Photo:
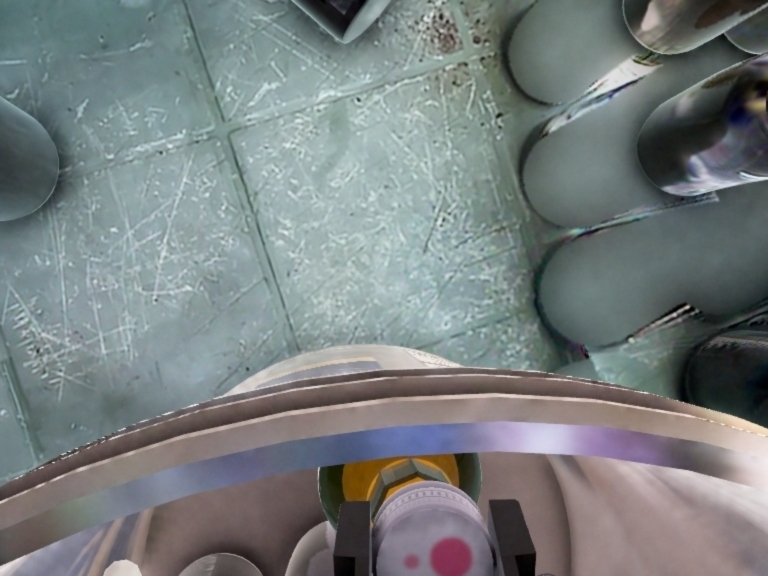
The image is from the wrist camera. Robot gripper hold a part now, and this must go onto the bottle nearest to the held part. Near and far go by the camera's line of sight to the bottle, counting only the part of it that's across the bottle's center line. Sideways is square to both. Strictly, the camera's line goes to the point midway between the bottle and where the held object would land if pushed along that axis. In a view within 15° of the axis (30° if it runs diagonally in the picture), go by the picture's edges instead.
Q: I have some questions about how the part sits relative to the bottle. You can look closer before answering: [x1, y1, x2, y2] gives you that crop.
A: [310, 396, 490, 576]
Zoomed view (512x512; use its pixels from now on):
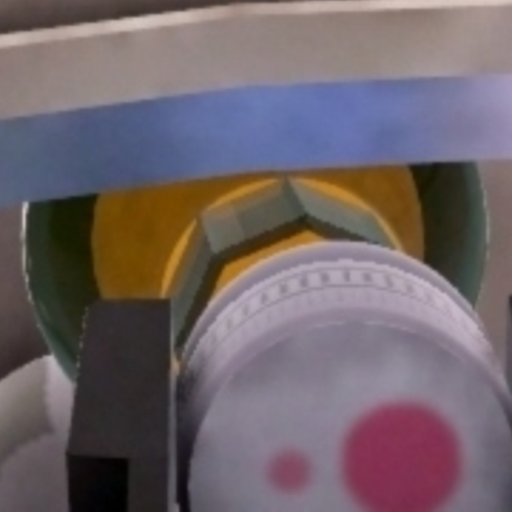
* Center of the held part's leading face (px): x=338, y=404
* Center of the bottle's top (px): x=304, y=347
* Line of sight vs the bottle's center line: 19°
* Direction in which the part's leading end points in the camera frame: [-0.01, -0.01, 1.00]
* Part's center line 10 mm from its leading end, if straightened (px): x=357, y=445
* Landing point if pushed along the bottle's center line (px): x=334, y=393
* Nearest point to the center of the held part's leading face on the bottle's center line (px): x=309, y=357
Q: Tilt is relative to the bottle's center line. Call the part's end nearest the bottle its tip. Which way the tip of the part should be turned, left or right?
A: It should be turned to the left.
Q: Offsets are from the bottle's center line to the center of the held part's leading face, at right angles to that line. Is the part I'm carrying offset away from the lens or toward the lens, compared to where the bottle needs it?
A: It's offset away from the lens.
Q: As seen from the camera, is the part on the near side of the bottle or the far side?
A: far
